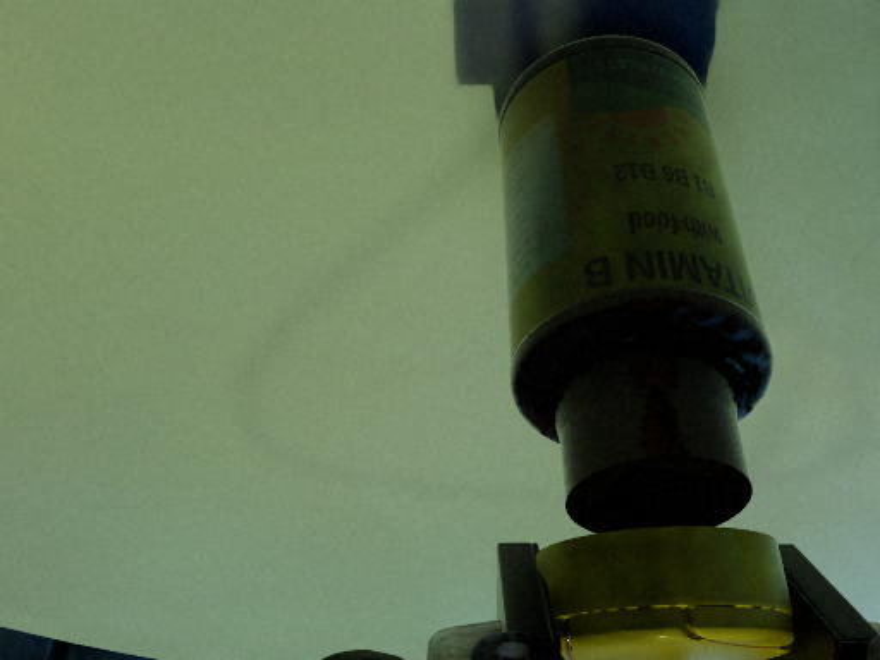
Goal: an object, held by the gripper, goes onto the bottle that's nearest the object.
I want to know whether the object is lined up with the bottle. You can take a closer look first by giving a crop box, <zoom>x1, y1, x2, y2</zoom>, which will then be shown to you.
<zoom>440, 230, 870, 660</zoom>
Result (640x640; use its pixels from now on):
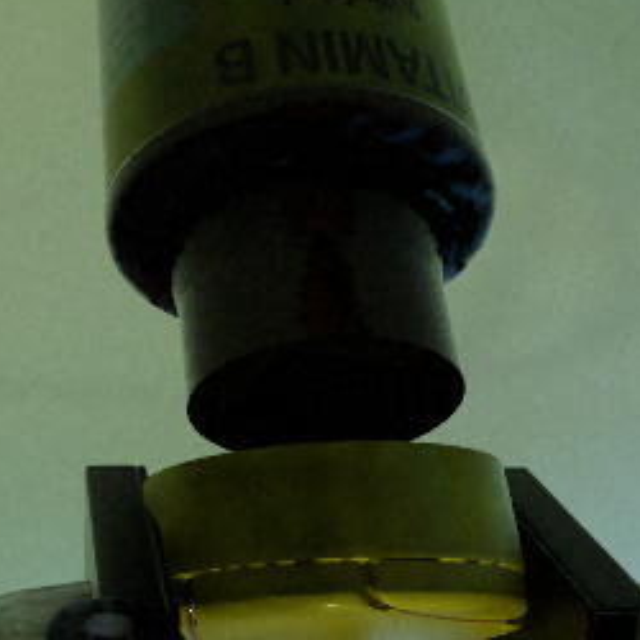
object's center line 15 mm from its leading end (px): (334, 620)
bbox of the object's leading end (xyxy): [143, 440, 502, 510]
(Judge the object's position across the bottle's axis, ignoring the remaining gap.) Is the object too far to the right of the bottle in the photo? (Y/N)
N
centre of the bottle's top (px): (323, 403)
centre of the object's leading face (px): (318, 480)
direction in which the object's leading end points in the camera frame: [-0.01, -0.91, 0.42]
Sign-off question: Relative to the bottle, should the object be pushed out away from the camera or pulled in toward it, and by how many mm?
Out away from the camera, 2 mm
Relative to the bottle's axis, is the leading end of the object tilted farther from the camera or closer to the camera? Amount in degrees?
closer, 13°
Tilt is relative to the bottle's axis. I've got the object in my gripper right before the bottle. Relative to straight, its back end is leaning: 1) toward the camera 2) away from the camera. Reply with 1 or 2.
2
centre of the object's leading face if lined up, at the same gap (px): (336, 487)
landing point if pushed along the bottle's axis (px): (306, 395)
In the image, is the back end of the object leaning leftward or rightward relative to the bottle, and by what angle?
Leftward, 2°
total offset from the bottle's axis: 3 mm
